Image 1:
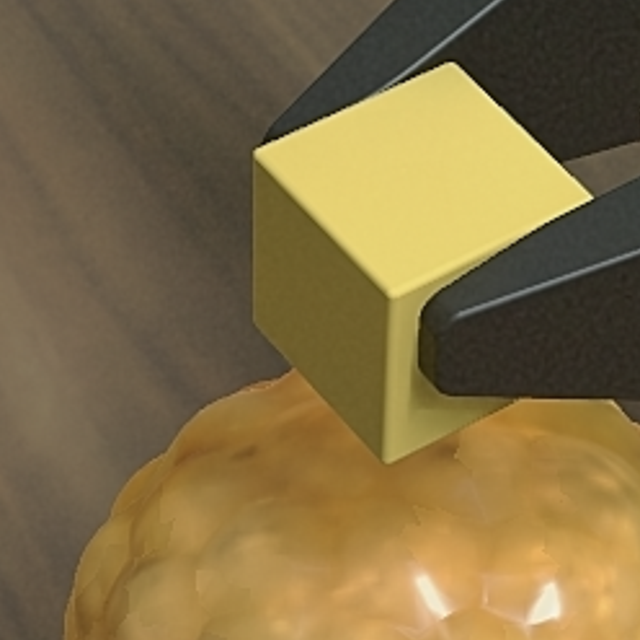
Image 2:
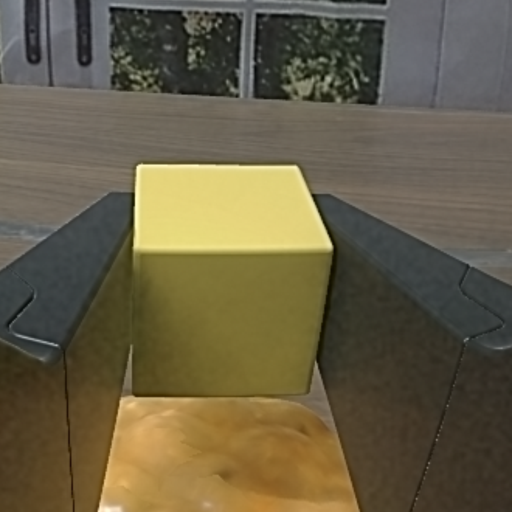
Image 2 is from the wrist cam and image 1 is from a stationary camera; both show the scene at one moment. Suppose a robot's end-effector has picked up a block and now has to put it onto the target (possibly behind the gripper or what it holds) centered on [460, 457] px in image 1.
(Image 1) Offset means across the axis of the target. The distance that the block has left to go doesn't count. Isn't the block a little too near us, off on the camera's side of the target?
Yes
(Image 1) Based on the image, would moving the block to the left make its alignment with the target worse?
Yes
